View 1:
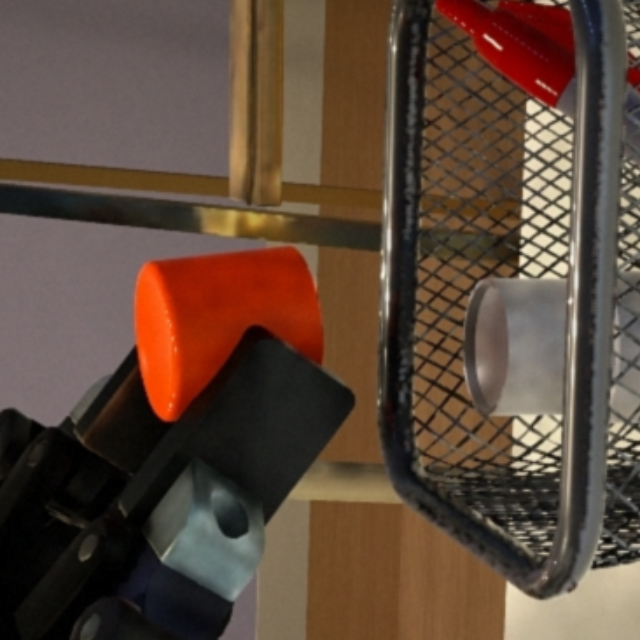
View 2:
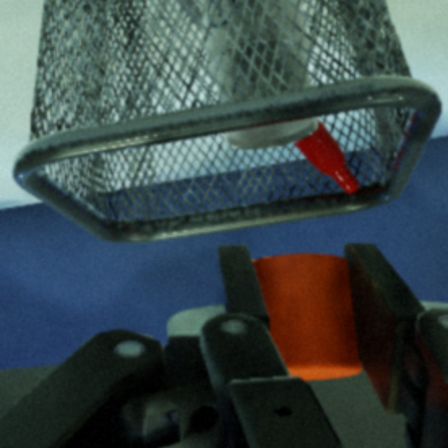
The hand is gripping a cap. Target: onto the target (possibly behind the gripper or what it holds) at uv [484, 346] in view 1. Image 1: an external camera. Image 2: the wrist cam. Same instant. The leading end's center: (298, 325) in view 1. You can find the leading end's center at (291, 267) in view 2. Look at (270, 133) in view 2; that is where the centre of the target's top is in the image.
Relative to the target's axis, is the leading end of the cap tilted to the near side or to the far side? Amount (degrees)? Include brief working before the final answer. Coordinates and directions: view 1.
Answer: If it were straight, the cap would be seen about 75° from end-on
It's seen about 73° from end-on
Its rear end leans 75 - 73 = 2° to the near side, so its leading end points to the far side
So: 2° to the far side
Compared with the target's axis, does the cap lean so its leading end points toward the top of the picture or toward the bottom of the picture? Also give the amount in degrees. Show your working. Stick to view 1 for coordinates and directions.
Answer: Leading end at (298, 325)
20 mm back along its center line: (183, 338)
If it were straight, that would be at (182, 326)
The difference has a component of 12.3 px toward the bottom of the picture
At about 6.02 px/mm, that's 12.3 / 6.02 = 2.0 mm
Its rear end leans asin(2.0 / 20) = 6° that way, so its leading end points toward the top of the picture
So: 6° up
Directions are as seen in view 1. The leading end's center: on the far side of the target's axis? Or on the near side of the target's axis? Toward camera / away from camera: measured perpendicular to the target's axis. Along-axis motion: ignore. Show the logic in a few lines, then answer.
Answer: View 1: leading end at (298, 325), target at (484, 346)
View 2: leading end at (291, 267), target at (270, 133)
Let g be the gap along the axis, d the offset away from view 1's camera, and s the offset downward in view 1
s ≈ -3.8 mm
In view 1 it looks 31.2 mm out along the axis: 0.94 g + 0.33 d = 31.2
In view 2 it looks 0.0 mm across the axis (right is positive): 0.99 d - 0.16 s = 0.0
Solving: g = 33.4 mm, d = -0.6 mm
So: near side
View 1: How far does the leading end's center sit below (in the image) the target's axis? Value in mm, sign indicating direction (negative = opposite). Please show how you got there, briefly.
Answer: Leading end at (298, 325), target at (484, 346)
Gap along the axis ≈ 33.3 mm
Pushed straight on, it lands at (485, 324)
Its miss has a component of 22.1 px toward the top of the picture
Scale that way ≈ 5.81 px/mm
Offset = 22.1 / 5.81 = 3.8 mm
So: -3.8
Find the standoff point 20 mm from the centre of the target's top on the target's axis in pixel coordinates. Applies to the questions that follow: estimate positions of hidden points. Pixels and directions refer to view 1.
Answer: (373, 347)
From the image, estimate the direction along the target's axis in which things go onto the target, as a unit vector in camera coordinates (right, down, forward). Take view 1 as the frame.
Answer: [0.97, 0.00, 0.24]
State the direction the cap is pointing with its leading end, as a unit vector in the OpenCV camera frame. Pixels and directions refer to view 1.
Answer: [0.95, -0.10, 0.28]
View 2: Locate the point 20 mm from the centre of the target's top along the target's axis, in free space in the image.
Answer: (282, 211)
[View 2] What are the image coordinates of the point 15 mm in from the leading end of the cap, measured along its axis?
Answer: (298, 330)
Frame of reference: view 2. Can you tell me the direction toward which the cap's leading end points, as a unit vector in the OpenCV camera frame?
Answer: [-0.02, -0.93, 0.37]
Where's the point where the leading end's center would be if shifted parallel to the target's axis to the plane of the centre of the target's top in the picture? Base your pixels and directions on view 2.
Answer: (271, 138)
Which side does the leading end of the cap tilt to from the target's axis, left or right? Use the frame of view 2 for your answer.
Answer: right
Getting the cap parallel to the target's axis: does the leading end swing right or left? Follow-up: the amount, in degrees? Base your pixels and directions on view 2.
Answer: 3° left
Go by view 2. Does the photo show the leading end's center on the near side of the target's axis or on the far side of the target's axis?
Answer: far side
